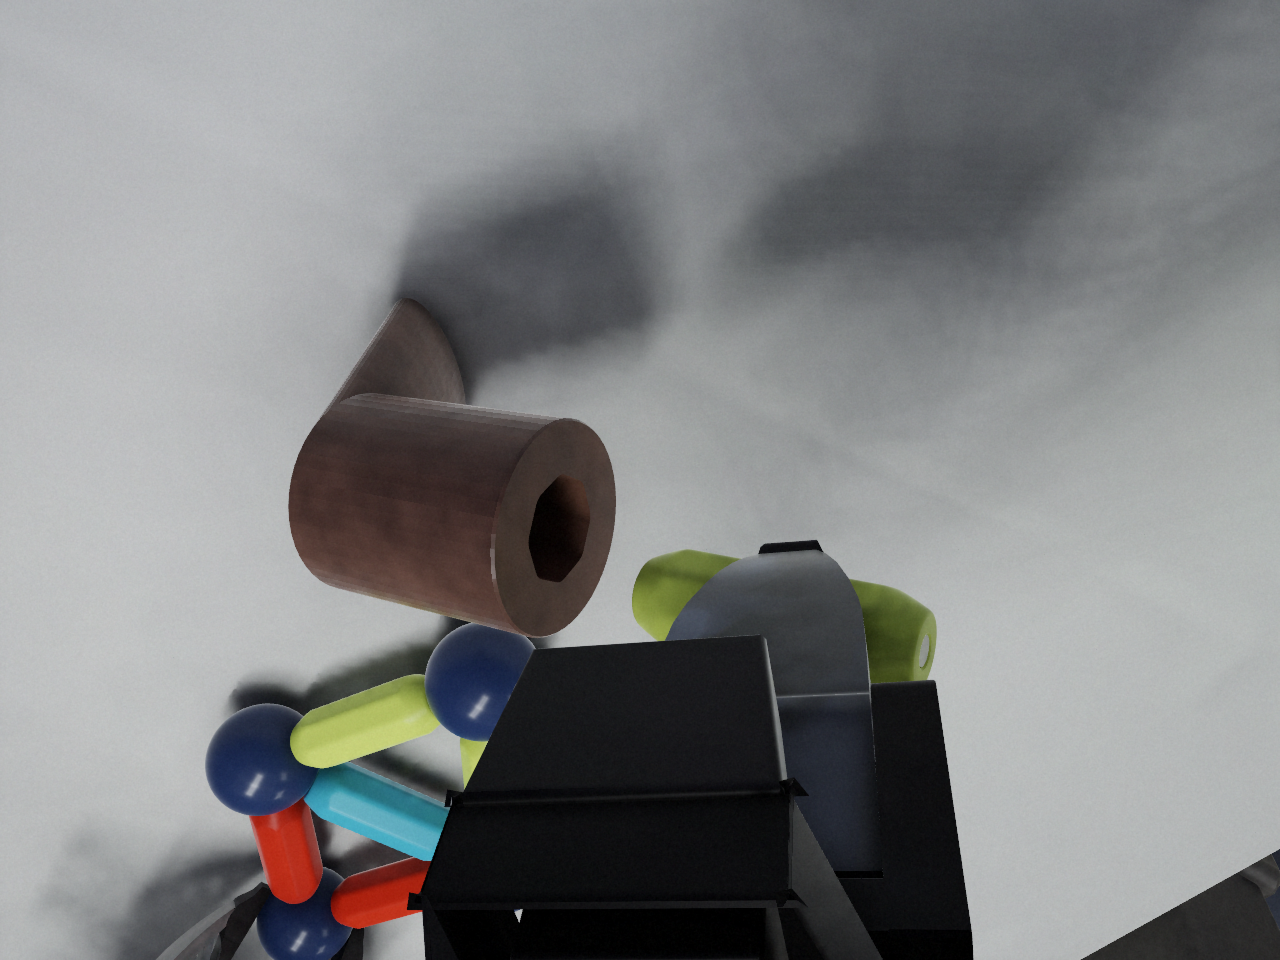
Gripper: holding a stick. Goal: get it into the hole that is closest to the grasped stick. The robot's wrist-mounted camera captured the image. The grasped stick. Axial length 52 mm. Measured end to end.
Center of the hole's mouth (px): (560, 528)
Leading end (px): (649, 591)
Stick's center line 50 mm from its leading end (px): (912, 648)
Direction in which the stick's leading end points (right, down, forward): [-0.84, -0.12, 0.53]
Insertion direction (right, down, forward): [-0.87, -0.14, 0.47]
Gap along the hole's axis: 19 mm
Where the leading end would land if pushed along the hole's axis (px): (566, 574)

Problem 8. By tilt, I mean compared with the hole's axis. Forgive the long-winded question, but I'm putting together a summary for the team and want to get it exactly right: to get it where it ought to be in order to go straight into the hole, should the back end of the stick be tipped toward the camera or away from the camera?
Away

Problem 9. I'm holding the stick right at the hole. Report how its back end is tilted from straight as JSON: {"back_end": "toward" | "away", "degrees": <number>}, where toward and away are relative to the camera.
{"back_end": "toward", "degrees": 3.9}

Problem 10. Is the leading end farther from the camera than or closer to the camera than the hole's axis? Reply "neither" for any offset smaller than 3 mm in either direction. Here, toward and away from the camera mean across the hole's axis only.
Farther

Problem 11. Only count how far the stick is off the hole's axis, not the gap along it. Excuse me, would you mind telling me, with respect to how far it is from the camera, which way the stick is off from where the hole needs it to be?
Too far from the camera

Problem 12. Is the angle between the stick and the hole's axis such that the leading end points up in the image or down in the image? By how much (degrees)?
0.0°

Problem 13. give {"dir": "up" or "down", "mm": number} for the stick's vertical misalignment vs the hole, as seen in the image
{"dir": "down", "mm": 8}

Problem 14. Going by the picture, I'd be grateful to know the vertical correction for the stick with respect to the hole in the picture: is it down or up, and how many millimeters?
Up, 8 mm
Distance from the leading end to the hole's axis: 10 mm
